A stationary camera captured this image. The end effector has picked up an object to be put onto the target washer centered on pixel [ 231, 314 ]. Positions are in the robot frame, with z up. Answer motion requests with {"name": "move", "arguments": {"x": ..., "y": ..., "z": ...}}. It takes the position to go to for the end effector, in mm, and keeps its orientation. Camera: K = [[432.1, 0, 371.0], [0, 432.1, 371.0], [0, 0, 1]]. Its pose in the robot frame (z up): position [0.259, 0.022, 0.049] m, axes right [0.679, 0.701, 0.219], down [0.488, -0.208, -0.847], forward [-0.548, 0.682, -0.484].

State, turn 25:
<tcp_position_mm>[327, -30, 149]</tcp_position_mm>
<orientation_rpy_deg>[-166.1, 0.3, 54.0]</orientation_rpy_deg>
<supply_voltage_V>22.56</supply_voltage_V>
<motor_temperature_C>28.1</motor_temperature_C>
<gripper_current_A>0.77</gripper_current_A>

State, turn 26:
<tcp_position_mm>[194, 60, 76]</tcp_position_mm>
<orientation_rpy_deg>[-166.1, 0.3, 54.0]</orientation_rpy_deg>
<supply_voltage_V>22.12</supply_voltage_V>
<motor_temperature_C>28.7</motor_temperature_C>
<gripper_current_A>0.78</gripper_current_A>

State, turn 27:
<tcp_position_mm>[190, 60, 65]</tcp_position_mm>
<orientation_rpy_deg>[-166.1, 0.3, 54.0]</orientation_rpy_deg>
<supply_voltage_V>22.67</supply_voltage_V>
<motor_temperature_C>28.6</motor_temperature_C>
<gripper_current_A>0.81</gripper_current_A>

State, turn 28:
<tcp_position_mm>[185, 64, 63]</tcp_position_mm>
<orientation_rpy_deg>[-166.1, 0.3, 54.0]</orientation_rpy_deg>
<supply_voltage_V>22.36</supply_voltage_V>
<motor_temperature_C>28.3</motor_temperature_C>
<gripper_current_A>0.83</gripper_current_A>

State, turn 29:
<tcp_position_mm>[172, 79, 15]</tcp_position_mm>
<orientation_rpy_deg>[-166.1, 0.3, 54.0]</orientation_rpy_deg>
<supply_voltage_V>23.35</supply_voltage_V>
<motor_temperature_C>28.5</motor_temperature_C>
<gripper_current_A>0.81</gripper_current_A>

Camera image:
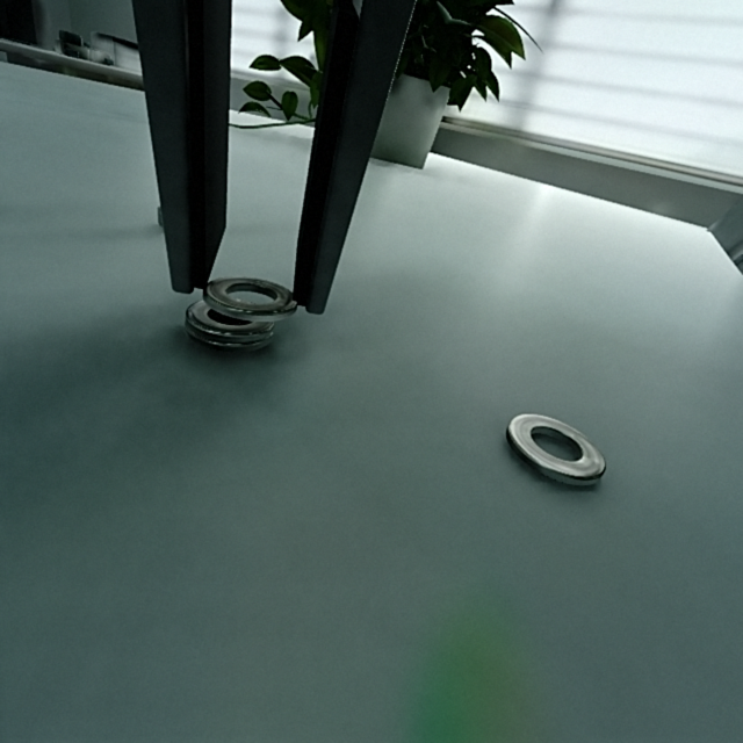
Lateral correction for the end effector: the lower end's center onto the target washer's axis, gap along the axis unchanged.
{"name": "move", "arguments": {"x": 166, "y": 78, "z": 15}}
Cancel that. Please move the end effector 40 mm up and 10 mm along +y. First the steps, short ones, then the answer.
Now at [172, 79, 15]
Move by [0, 10, 40]
x: 172 + 0 = 172
y: 79 + 10 = 89
z: 15 + 40 = 55
Answer: {"name": "move", "arguments": {"x": 172, "y": 89, "z": 55}}
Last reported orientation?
[-166.1, 0.3, 54.0]
